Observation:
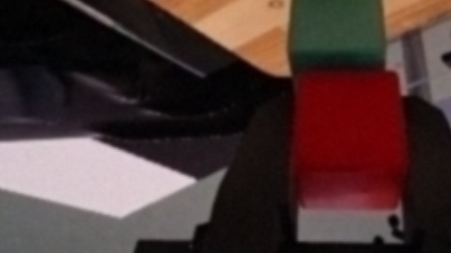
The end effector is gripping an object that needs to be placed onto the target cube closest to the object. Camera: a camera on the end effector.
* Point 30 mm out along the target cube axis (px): (338, 179)
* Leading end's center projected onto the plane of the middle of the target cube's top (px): (347, 88)
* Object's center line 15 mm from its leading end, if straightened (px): (348, 142)
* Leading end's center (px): (347, 95)
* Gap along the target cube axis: 3 mm
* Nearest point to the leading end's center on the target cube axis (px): (338, 87)
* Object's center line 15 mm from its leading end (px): (348, 141)
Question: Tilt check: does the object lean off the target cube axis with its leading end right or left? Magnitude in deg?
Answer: 0°
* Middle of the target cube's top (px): (338, 79)
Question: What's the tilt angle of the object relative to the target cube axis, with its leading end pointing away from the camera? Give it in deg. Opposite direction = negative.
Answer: 1
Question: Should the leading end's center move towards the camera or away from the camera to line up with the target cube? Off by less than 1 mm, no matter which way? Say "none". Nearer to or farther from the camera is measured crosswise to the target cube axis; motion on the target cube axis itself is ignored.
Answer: Towards
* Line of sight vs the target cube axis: 59°
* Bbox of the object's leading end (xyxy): [298, 68, 398, 119]
